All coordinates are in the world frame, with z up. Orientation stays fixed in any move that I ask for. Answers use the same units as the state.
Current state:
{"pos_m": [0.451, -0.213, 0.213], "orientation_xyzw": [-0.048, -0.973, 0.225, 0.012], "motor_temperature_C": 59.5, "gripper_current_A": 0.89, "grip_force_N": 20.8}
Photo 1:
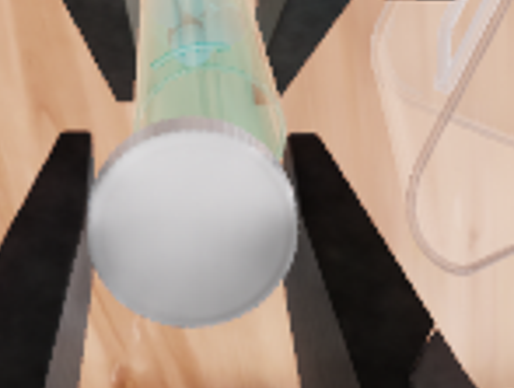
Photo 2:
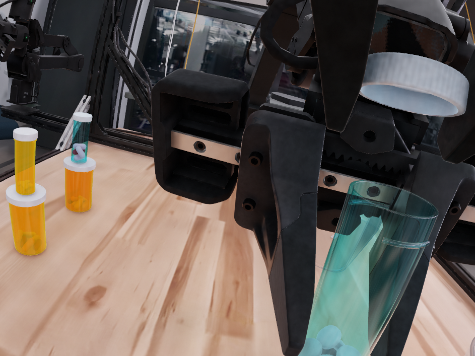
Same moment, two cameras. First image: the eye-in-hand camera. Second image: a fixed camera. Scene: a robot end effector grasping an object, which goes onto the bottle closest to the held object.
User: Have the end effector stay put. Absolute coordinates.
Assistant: [0.451, -0.213, 0.213]
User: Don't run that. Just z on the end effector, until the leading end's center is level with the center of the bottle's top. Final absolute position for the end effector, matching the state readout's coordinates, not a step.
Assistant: [0.451, -0.213, 0.191]
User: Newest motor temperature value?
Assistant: 59.5 C
